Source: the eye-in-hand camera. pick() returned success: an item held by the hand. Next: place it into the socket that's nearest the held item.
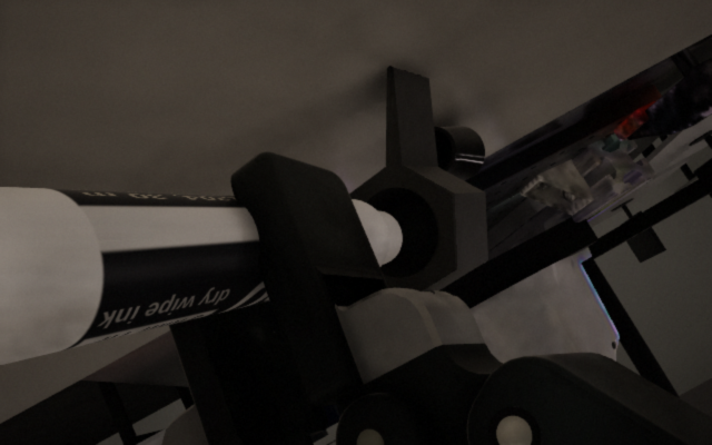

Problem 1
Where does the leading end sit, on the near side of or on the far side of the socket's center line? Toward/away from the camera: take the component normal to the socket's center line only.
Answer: Near side
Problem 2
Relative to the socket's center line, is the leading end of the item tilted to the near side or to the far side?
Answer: Far side
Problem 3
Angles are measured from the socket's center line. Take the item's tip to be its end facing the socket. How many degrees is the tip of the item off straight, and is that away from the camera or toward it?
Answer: 3°, away from the camera
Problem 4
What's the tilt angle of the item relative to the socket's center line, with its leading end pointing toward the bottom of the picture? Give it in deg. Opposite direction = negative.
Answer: +1
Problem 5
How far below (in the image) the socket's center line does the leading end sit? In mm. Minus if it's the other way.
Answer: +0.6
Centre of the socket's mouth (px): (396, 232)
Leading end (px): (377, 237)
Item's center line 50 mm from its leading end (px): (244, 250)
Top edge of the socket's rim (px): (390, 187)
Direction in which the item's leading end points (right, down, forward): [0.45, -0.02, 0.89]
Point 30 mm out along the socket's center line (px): (330, 241)
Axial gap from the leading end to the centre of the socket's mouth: 14.9 mm
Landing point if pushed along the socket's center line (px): (406, 233)
